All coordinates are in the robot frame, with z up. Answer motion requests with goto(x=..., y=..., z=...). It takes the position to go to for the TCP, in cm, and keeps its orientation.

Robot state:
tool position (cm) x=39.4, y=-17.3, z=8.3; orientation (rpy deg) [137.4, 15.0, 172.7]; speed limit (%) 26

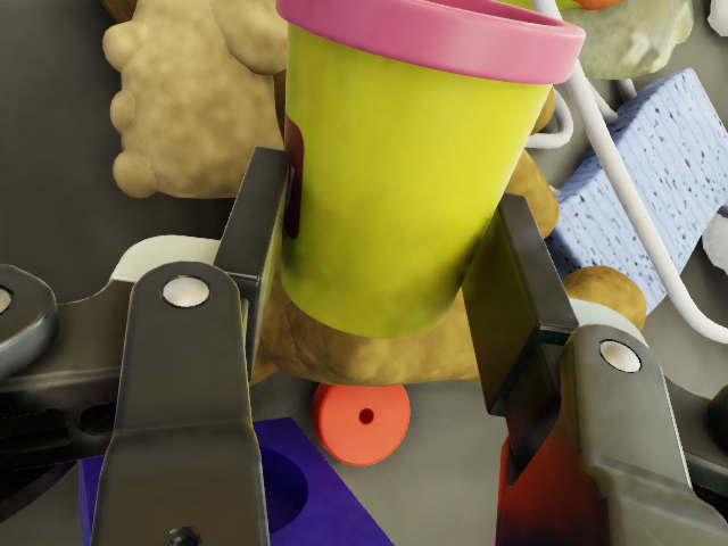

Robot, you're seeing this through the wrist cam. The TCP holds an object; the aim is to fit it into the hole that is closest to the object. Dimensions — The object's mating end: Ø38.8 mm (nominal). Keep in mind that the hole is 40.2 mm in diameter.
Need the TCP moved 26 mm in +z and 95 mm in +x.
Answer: goto(x=48.9, y=-17.3, z=10.9)
